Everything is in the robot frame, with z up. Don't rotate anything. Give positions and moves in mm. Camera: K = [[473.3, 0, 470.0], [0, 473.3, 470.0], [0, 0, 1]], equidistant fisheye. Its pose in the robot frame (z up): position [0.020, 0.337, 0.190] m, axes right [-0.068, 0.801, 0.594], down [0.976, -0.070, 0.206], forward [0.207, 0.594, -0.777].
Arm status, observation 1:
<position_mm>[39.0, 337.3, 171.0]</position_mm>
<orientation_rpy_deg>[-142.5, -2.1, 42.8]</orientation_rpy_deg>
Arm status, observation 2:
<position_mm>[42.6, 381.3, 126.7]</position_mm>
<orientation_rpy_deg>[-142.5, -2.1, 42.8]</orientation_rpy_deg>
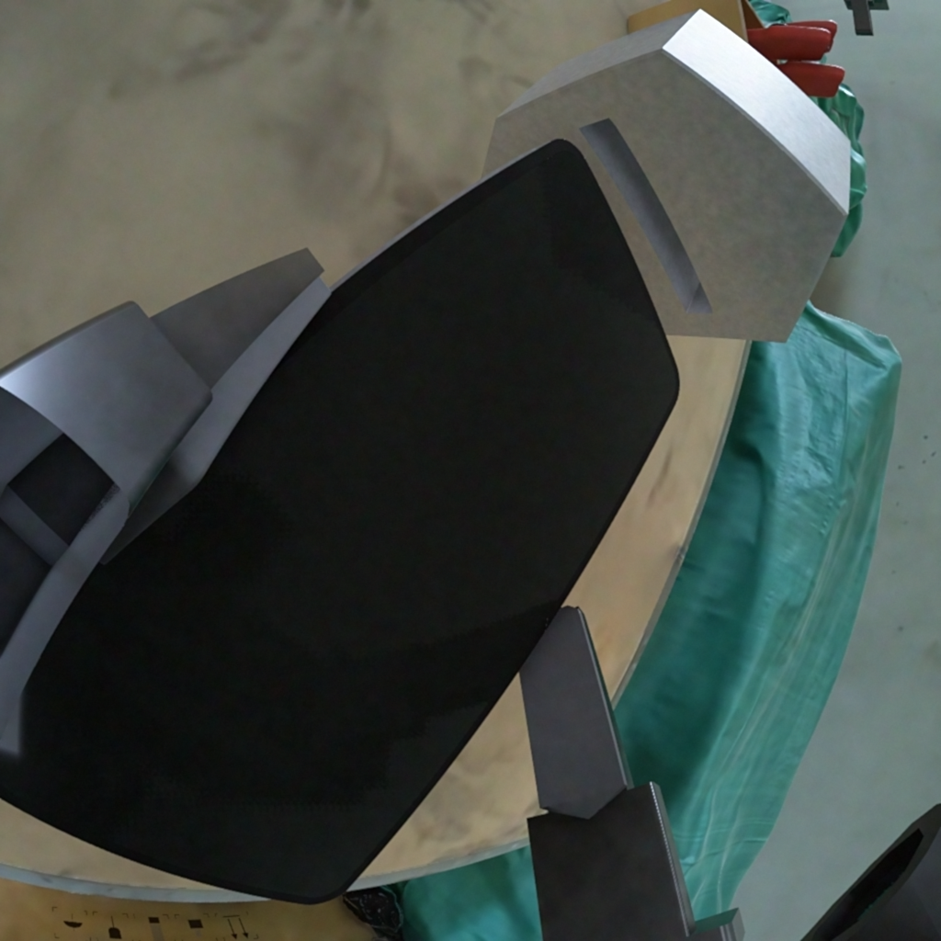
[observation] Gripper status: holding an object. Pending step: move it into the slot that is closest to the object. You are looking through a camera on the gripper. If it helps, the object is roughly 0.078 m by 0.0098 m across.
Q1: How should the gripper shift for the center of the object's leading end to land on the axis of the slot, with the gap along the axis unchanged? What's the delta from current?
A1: [5.8, 8.3, -7.9]
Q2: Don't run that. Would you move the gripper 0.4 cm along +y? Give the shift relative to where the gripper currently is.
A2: [0.0, 4.0, 0.0]
